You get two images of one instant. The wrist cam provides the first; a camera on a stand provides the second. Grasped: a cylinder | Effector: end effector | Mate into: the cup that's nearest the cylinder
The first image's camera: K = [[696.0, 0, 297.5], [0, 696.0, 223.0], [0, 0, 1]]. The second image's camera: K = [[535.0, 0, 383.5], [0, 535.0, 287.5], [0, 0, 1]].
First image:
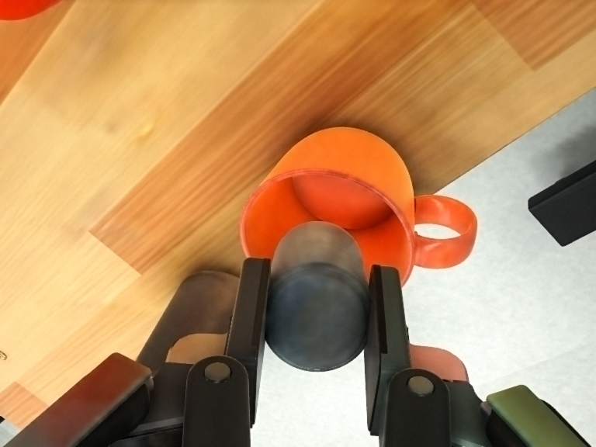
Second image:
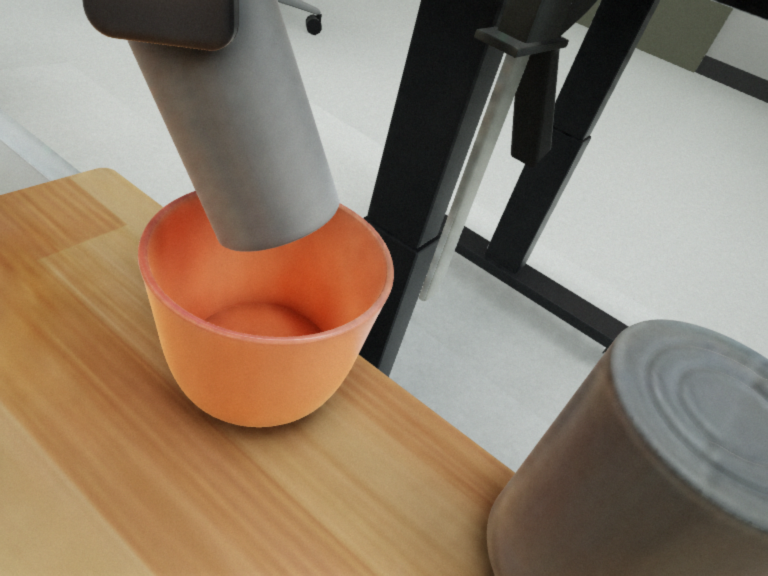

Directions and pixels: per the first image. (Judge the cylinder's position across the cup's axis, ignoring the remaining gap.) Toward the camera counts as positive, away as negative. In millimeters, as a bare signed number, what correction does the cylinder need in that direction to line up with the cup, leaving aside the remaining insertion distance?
1

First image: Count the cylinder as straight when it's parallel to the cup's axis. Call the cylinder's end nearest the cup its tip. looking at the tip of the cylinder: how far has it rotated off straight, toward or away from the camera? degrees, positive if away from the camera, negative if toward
+27°

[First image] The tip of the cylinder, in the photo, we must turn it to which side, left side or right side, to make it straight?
right

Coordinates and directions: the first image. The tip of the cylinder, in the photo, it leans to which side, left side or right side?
left

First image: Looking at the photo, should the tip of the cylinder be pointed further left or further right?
It should be pointed further right.
